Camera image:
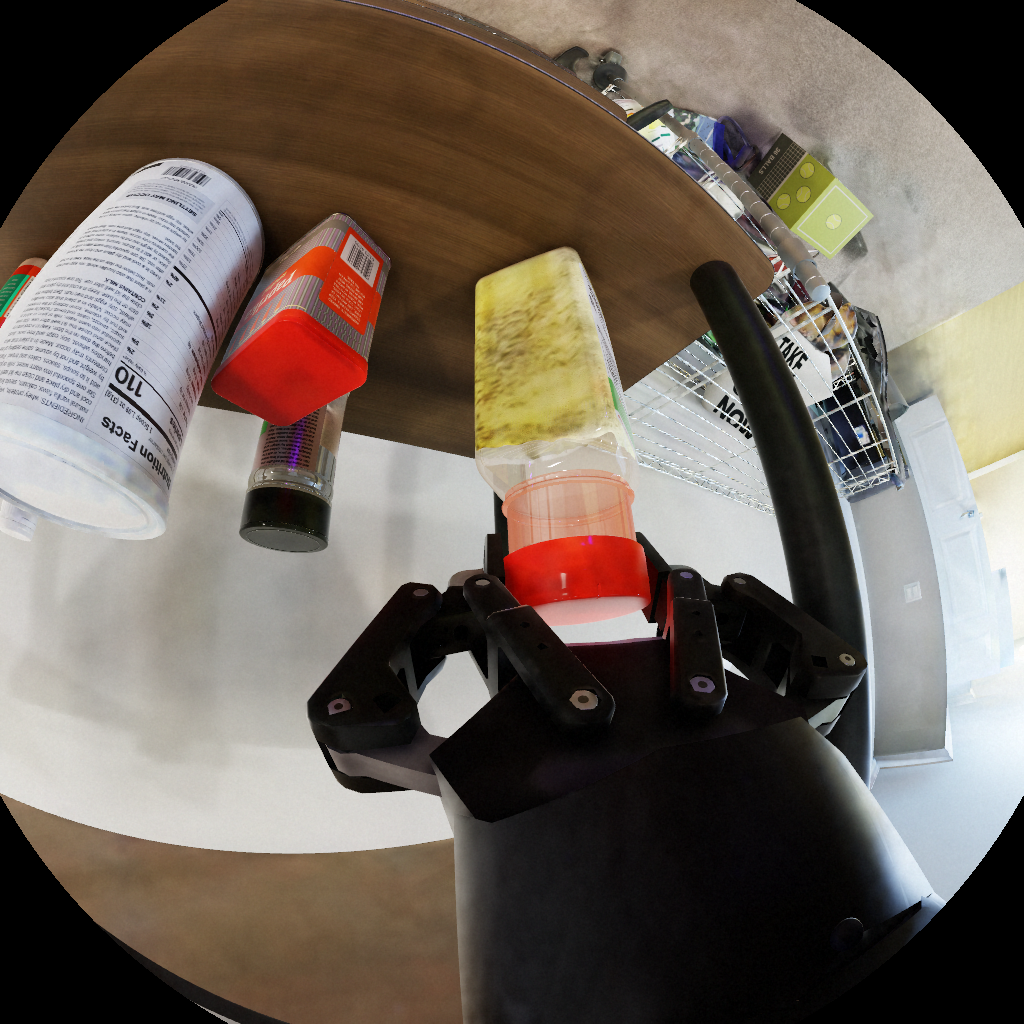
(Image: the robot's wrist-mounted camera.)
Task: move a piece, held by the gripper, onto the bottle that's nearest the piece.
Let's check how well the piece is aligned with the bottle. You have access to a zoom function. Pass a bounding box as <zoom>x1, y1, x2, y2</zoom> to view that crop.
<zoom>460, 440, 690, 670</zoom>
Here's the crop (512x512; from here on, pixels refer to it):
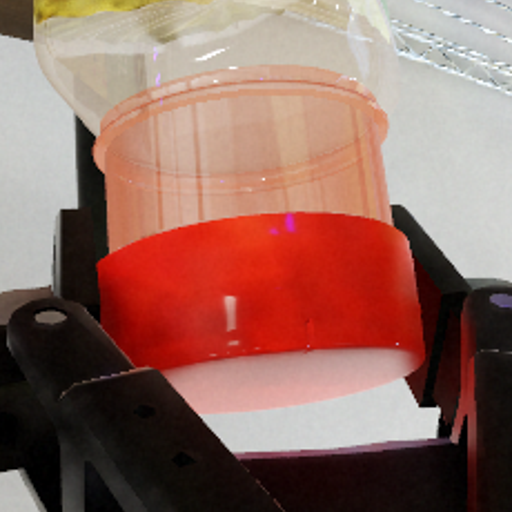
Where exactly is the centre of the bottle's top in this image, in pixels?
(242, 151)
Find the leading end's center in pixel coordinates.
(249, 271)
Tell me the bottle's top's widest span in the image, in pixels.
296
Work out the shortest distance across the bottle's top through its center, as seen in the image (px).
105
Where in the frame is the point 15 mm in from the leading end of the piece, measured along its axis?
(258, 357)
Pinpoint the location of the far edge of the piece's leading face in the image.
(253, 312)
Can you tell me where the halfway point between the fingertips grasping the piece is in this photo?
(231, 248)
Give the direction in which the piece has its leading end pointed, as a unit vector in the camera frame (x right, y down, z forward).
[-0.06, -0.90, 0.42]
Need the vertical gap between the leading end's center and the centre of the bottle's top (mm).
21.0
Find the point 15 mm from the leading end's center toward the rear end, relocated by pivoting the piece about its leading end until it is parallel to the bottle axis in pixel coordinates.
(256, 358)
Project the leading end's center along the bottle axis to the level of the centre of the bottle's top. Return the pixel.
(237, 156)
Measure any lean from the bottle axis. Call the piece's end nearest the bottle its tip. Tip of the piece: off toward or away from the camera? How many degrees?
Away, 4.7°
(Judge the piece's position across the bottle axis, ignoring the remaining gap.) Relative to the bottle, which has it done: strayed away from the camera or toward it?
away
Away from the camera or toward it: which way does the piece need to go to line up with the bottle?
toward
